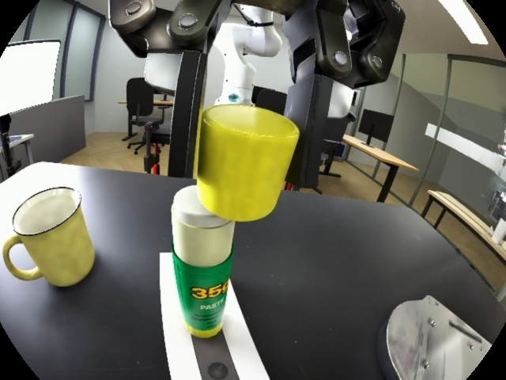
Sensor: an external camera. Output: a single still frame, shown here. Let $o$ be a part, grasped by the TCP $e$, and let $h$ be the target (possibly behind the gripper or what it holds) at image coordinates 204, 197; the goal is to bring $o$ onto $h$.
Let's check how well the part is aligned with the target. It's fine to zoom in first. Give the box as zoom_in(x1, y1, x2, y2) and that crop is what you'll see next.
zoom_in(120, 80, 320, 280)
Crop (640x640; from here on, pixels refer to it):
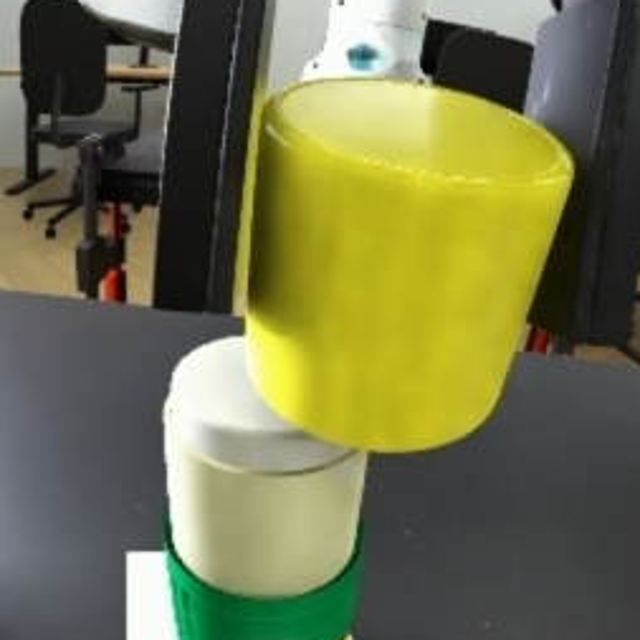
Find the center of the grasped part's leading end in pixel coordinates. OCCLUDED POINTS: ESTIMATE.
(374, 356)
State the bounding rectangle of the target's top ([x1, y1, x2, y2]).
[170, 332, 369, 434]
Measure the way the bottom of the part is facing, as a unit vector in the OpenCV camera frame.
[-0.20, 0.77, 0.61]
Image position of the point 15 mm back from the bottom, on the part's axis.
(396, 245)
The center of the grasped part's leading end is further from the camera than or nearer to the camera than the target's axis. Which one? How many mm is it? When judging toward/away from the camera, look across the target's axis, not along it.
2.4 mm nearer
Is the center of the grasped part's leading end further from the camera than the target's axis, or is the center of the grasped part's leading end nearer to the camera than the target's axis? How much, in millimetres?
2.4 mm nearer
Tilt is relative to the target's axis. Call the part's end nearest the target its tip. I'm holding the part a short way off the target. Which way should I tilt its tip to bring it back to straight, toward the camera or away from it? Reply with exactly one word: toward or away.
toward
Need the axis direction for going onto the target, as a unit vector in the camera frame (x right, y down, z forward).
[-0.17, 0.88, 0.44]
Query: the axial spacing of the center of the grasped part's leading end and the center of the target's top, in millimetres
5.8
